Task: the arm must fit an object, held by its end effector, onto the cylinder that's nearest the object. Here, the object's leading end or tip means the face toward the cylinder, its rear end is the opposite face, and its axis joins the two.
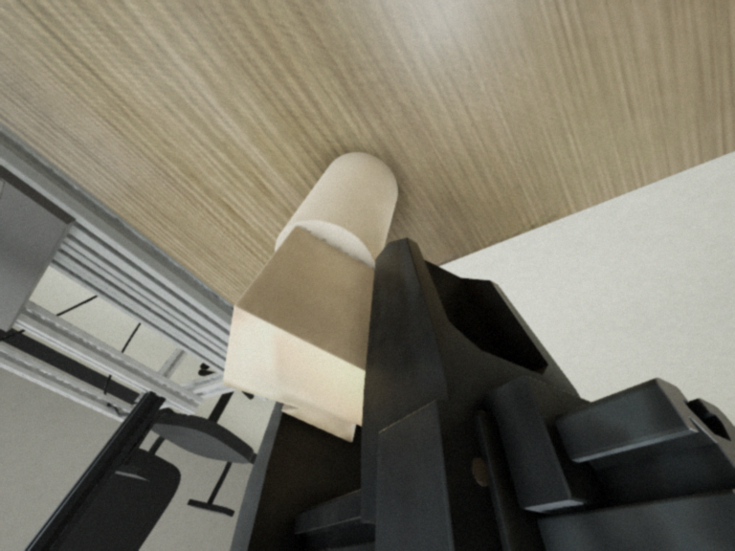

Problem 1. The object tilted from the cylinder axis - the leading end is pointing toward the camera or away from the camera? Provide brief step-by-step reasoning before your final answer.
If it were straight, the object would be seen about 49° from end-on
It's seen about 45° from end-on
Its rear end leans 49 - 45 = 4° toward the camera, so its leading end points away from the camera
So: away

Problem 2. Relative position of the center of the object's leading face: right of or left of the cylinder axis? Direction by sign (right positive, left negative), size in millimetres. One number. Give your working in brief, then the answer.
Leading end at (381, 307), cylinder at (324, 266)
Gap along the axis ≈ 1.8 mm
Pushed straight on, it lands at (382, 302)
Its miss has a component of 66.9 px right
Scale that way ≈ 3.47 px/mm
Offset = 66.9 / 3.47 = 19.3 mm
So: 19.3

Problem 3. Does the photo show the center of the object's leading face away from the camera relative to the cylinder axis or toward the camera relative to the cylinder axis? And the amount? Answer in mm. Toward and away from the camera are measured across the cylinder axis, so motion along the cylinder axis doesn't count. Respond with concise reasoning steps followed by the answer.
Leading end at (381, 307), cylinder at (324, 266)
Gap along the axis ≈ 1.8 mm
Pushed straight on, it lands at (382, 302)
Its miss has a component of 16.3 px away from the camera
Scale that way ≈ 2.38 px/mm
Offset = 16.3 / 2.38 = 6.8 mm
So: away, 6.8 mm
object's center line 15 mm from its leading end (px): (373, 348)
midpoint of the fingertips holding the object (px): (367, 326)
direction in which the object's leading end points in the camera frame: [0.18, -0.61, 0.77]
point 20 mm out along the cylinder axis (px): (298, 321)
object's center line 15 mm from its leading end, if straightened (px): (372, 350)
